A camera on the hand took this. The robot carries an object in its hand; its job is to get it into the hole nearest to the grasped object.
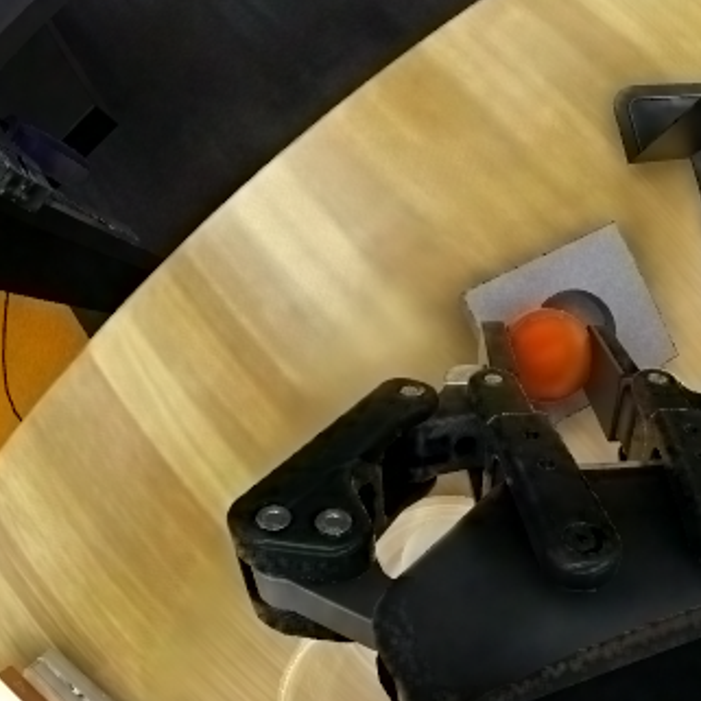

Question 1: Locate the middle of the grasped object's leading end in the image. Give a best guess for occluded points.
[541, 353]
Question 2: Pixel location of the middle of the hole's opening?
[575, 332]
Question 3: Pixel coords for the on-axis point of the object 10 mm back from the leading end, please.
[548, 356]
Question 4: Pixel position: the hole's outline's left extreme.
[533, 332]
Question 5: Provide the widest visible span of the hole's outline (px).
87
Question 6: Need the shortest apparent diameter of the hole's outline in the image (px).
82
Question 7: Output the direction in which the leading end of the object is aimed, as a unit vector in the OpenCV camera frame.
[-0.05, 0.03, 1.00]
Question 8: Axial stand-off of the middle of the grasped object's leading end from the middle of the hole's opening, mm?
Unclear at this size: about 0 to 18 mm. A closer look would help.
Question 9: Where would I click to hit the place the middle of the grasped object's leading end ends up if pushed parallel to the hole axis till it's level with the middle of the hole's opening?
[533, 354]
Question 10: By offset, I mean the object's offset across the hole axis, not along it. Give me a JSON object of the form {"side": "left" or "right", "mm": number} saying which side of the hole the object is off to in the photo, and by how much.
{"side": "left", "mm": 15.7}
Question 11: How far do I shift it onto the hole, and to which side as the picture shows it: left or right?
15.7 mm to the right
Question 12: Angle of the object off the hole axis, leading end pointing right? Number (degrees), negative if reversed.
-1
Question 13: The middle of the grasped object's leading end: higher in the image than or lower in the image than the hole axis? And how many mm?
7.8 mm lower
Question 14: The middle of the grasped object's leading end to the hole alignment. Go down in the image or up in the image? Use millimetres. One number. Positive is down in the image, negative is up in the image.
-7.8
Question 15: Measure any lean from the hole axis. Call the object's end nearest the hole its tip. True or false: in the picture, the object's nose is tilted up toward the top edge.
True
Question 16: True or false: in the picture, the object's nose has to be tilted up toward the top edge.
False
